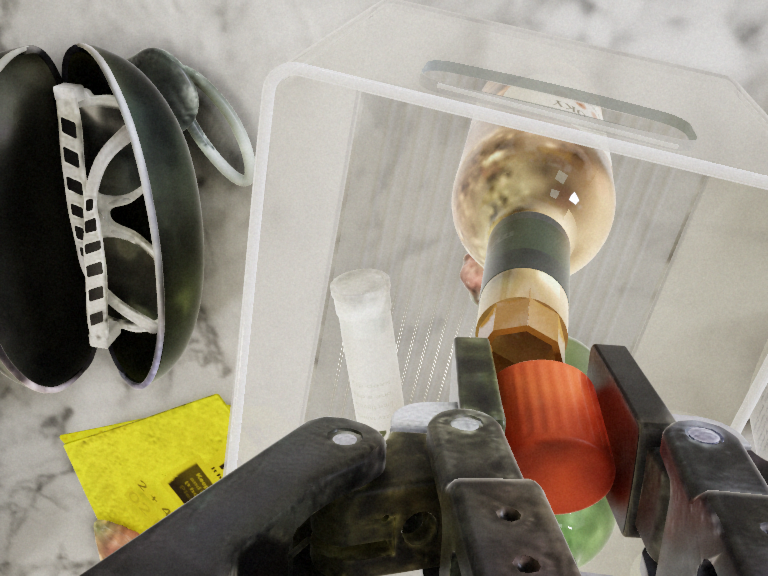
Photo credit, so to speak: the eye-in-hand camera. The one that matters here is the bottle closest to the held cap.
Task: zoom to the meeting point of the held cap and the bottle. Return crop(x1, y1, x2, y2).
crop(410, 290, 670, 550)
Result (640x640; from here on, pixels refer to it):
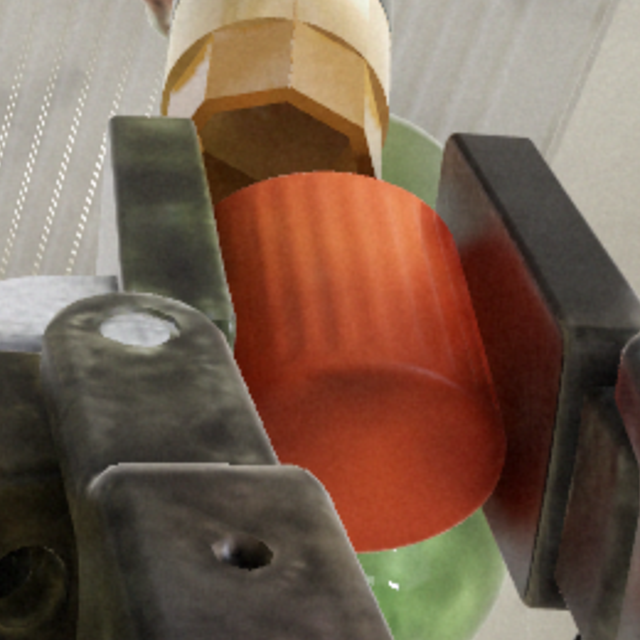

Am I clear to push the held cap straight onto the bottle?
Not yet. Tilt the held cap's back end 9° to the left and 10° nearer to the camera, pivoting on its leading end. Move the held cap 4.3 mm to the left and 2.3 mm nearer to the camera. Then push it straight on.

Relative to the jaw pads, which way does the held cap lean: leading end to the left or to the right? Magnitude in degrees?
Left, 1°

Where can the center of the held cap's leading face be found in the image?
x=315, y=270

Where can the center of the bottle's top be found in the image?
x=268, y=180

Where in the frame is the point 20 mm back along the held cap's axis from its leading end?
x=349, y=469

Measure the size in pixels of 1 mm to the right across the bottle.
11.9

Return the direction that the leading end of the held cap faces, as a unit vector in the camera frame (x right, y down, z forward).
[0.02, -0.62, 0.78]

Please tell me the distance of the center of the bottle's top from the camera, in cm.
17.3 cm

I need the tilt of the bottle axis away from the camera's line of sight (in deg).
33°

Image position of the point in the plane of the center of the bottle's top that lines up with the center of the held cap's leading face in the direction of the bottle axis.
x=318, y=206
